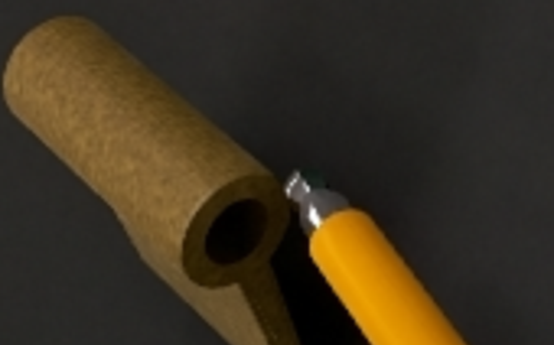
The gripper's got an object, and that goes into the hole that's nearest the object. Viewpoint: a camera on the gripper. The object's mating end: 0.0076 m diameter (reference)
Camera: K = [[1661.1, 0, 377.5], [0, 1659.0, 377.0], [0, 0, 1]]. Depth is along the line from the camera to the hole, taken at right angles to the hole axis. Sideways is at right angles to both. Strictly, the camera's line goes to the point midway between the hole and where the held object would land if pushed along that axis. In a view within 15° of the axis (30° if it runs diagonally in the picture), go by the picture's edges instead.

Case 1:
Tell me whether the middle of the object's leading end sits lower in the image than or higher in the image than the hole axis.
higher
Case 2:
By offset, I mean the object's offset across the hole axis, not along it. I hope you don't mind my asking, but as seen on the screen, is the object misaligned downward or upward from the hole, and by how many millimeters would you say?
Upward, 9.0 mm
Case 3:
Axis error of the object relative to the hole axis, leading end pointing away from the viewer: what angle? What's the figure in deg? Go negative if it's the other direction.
10
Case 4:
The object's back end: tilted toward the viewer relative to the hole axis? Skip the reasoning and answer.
yes
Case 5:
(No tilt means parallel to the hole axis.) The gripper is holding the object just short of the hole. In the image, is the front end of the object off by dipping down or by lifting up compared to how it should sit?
up
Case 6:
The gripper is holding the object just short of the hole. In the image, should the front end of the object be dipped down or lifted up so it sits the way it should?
down
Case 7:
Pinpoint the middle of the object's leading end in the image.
[300, 181]
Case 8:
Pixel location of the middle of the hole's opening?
[236, 232]
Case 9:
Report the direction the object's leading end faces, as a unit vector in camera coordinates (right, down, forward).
[-0.42, -0.61, 0.67]
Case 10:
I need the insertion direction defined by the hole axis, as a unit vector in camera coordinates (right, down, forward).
[-0.62, -0.56, 0.54]
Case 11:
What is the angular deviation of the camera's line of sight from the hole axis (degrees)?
50
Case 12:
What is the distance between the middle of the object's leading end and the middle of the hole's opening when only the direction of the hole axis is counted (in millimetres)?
3.0
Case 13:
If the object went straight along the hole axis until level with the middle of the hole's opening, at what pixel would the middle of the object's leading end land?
[284, 168]
